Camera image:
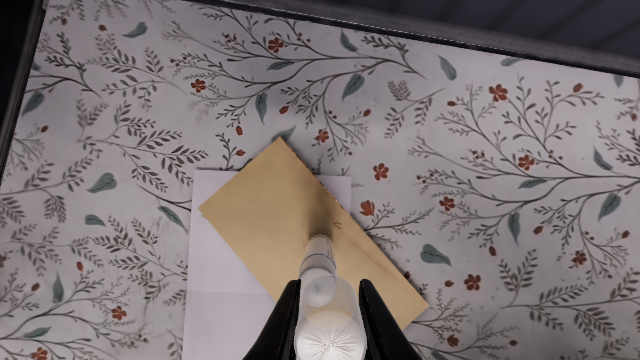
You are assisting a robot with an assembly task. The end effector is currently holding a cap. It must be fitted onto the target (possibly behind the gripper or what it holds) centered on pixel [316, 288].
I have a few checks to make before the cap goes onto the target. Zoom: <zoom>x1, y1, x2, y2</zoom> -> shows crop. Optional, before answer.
<zoom>260, 210, 410, 360</zoom>
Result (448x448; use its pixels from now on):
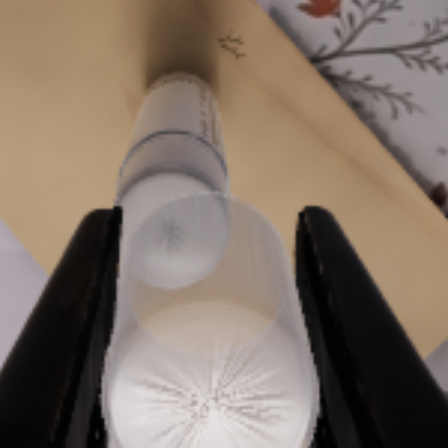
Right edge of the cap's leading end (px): [291, 278]
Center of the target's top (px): [170, 233]
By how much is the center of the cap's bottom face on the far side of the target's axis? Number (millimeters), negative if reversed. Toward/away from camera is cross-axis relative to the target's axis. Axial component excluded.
-4
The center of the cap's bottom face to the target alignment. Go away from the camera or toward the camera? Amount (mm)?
4 mm away
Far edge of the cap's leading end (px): [202, 358]
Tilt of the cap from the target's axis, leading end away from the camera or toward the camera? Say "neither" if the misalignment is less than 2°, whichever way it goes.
Toward
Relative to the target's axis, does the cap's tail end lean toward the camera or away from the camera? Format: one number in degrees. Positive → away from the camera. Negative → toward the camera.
+4.9
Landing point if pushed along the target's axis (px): [203, 210]
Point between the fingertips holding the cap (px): [206, 246]
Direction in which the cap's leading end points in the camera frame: [0.02, -0.04, 1.00]
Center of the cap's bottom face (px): [205, 275]
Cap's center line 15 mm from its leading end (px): [207, 343]
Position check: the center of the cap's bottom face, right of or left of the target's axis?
Right
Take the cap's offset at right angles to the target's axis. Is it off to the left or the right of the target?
right
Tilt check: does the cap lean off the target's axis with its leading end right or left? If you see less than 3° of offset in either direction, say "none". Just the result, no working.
none
